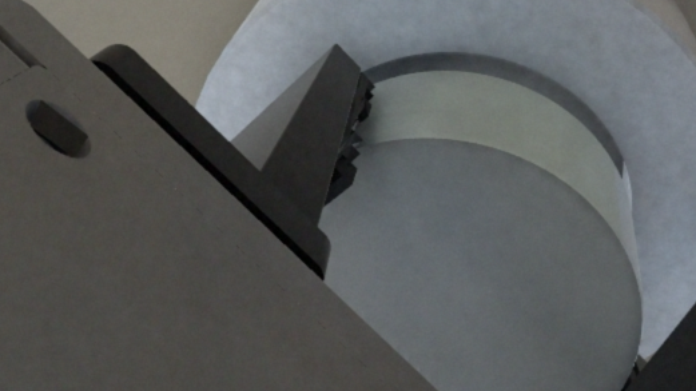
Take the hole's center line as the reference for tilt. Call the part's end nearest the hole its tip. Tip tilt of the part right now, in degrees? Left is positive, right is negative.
-2°
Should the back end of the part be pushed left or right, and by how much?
Right, 2°
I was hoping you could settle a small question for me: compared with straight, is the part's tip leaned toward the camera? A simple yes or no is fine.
No
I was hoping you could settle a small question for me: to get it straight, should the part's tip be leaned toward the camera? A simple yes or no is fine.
Yes
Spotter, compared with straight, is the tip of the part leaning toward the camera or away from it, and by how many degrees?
Away from the camera, 4°
